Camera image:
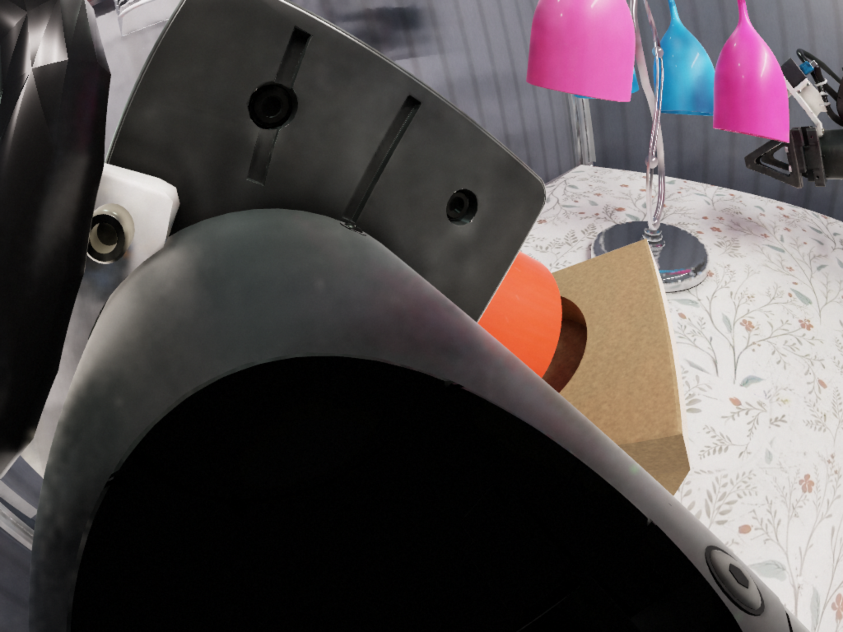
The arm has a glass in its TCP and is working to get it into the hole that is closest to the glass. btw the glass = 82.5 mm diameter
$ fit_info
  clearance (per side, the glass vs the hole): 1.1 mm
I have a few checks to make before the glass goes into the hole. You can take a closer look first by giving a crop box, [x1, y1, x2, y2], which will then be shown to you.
[320, 170, 650, 500]
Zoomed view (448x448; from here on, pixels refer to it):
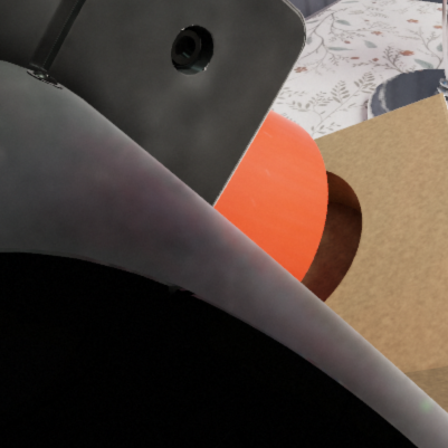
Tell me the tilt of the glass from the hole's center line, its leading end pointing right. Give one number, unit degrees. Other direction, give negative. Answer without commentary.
+22
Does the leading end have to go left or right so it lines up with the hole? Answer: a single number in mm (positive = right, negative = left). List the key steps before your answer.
Leading end at (239, 221), hole at (259, 249)
Gap along the axis ≈ 15.8 mm
Pushed straight in, it lands at (260, 247)
Its miss has a component of 1.9 px right
Scale that way ≈ 2.6 px/mm
Offset = 1.9 / 2.6 = 0.7 mm
Answer: -0.7
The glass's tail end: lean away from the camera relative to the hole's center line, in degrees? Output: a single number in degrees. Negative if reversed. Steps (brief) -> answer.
Leading end at (239, 221)
10 mm back along its center line: (219, 213)
If it were straight, that would be at (224, 204)
The difference has a component of 1.8 px towards the camera
At about 1.54 px/mm, that's 1.8 / 1.54 = 1.2 mm
Its tail end leans asin(1.2 / 10) = 7° that way, so its leading end points away from the camera
Answer: -7
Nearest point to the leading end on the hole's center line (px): (238, 223)
